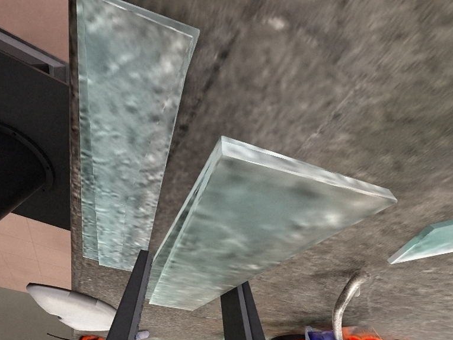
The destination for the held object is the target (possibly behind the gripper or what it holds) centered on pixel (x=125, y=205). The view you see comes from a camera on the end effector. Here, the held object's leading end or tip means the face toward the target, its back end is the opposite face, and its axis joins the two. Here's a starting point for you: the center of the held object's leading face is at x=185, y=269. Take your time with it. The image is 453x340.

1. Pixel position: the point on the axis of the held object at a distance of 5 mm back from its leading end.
x=184, y=277
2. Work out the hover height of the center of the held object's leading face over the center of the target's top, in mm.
28
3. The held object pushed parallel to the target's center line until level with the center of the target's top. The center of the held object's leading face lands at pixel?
x=187, y=233
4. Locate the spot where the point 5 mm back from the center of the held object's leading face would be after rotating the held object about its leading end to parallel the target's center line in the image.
x=184, y=277
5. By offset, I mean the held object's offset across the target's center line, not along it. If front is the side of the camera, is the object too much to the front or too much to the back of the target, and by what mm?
Too much to the back, 10 mm.
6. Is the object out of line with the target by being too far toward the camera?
No
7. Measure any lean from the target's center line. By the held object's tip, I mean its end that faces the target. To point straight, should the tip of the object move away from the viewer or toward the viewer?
away
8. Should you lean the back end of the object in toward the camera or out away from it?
toward
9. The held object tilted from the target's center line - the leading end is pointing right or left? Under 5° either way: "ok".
ok
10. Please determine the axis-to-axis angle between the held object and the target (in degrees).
11
